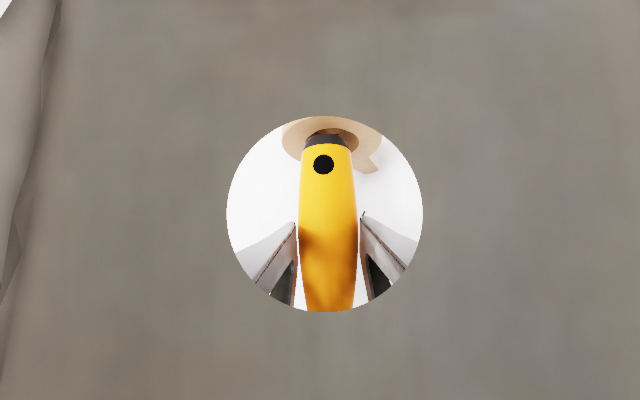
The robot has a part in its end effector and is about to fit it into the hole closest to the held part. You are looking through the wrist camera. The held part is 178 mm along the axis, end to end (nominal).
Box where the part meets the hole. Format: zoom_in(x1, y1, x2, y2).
zoom_in(200, 50, 500, 350)
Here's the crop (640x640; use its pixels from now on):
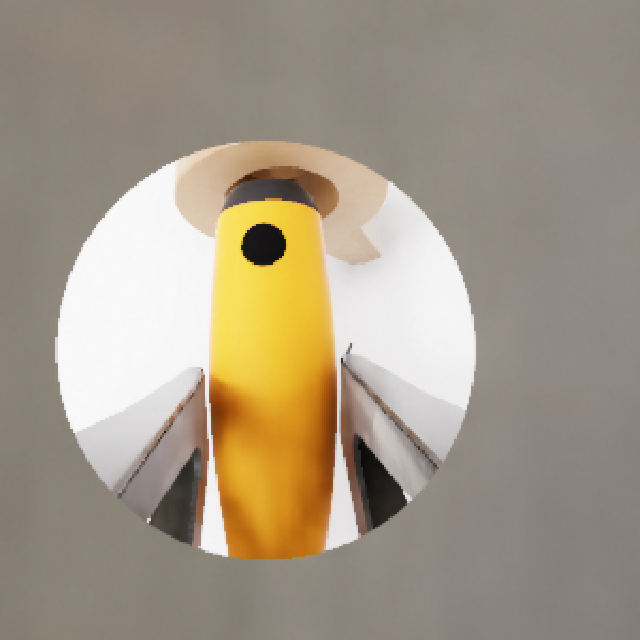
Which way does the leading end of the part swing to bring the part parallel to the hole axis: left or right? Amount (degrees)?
left, 0.4°
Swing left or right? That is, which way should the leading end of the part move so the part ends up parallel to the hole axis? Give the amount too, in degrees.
left, 0.4°
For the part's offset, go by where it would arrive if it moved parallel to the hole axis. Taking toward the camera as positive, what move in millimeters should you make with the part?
-10.0 mm
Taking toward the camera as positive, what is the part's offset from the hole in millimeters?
10.0 mm
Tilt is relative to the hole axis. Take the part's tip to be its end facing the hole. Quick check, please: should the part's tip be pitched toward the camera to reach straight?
No
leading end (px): [268, 195]
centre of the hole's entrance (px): [280, 202]
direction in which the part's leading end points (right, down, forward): [-0.02, -0.97, 0.23]
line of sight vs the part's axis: 64.7°
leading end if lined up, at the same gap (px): [281, 217]
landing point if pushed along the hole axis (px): [267, 179]
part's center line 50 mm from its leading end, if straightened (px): [275, 424]
